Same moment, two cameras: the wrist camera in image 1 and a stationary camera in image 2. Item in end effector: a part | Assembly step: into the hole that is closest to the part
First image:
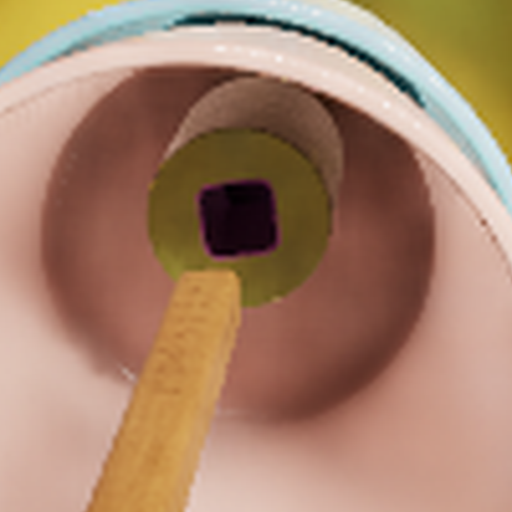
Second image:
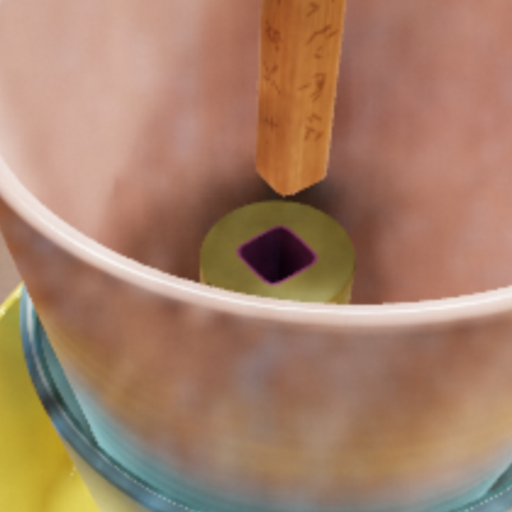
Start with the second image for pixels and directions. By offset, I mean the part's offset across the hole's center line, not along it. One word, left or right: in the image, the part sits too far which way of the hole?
right
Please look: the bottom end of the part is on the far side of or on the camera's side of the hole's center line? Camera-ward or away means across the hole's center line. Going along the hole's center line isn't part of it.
camera's side
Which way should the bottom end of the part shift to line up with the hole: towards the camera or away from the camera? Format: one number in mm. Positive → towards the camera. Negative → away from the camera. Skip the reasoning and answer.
-4.7
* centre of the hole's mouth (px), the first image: (238, 219)
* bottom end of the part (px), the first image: (209, 299)
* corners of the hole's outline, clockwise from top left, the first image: (197, 188), (269, 179), (279, 249), (207, 258)
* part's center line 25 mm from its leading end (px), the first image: (187, 361)
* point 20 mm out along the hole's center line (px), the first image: (224, 259)
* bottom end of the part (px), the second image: (290, 173)
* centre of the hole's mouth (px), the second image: (276, 254)
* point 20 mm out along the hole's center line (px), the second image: (283, 149)
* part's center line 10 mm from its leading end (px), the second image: (294, 110)
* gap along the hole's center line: 20.3 mm
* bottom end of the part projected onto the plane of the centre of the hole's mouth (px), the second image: (282, 279)
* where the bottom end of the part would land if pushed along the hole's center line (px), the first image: (224, 255)
